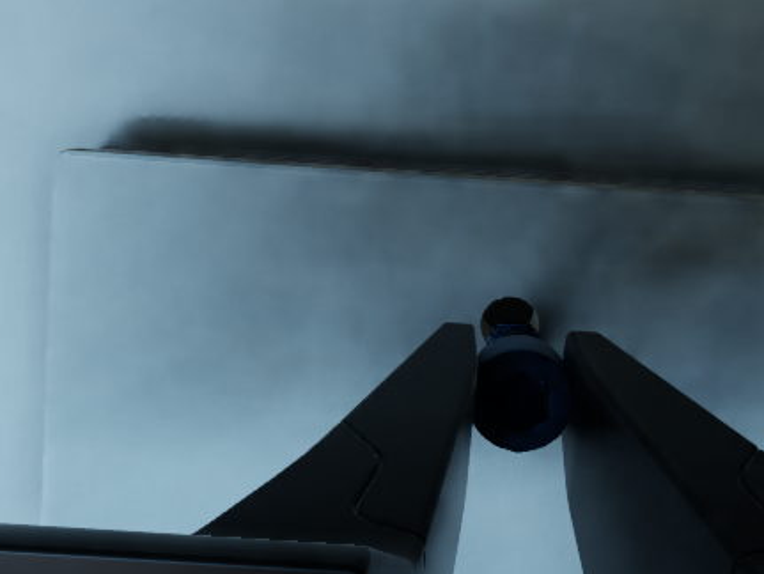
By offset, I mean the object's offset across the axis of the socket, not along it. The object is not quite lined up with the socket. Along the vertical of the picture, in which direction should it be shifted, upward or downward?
Upward
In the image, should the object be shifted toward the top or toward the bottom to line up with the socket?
Toward the top
